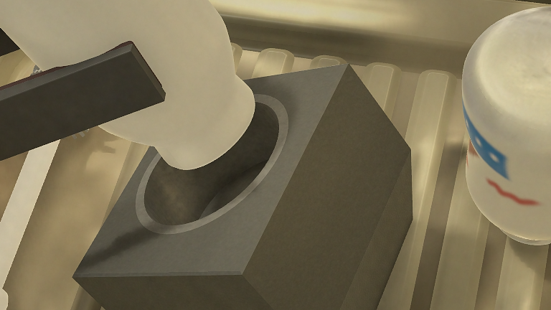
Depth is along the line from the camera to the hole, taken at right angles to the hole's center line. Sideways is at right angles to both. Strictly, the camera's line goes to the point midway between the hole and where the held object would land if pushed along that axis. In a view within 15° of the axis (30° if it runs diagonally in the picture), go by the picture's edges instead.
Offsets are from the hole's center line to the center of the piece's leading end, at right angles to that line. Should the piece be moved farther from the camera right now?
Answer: No
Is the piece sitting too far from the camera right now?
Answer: Yes
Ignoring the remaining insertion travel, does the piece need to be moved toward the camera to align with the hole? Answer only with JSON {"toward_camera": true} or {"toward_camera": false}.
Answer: {"toward_camera": true}
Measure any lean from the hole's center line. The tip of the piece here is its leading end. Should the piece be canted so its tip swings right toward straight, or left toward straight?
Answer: Left
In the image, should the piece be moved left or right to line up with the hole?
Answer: Left
